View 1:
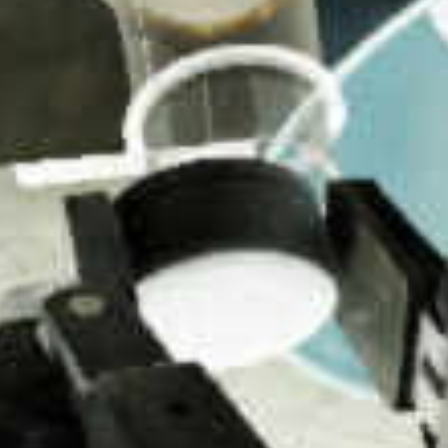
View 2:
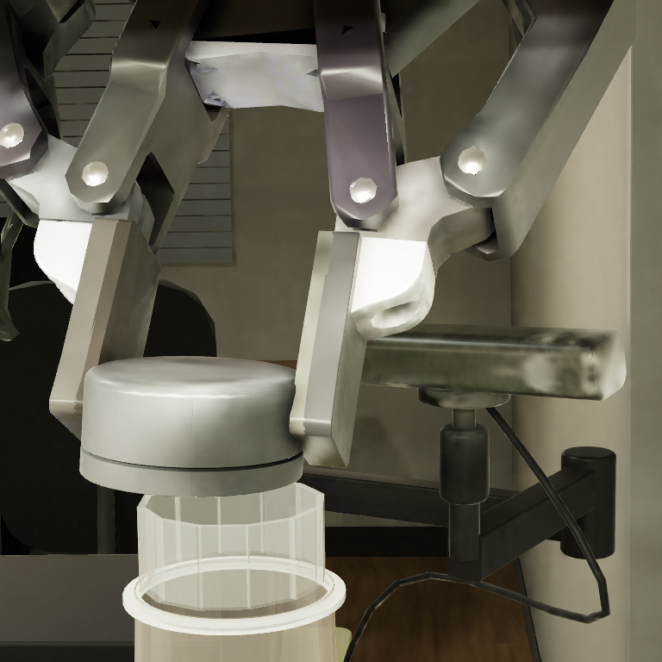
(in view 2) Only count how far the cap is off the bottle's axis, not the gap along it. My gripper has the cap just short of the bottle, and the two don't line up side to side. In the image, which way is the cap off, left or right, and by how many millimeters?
Left, 7 mm
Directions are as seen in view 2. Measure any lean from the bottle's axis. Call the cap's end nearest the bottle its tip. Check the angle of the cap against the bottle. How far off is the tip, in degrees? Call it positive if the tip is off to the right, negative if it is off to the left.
-4°
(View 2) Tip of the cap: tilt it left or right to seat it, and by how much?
Right by 4°
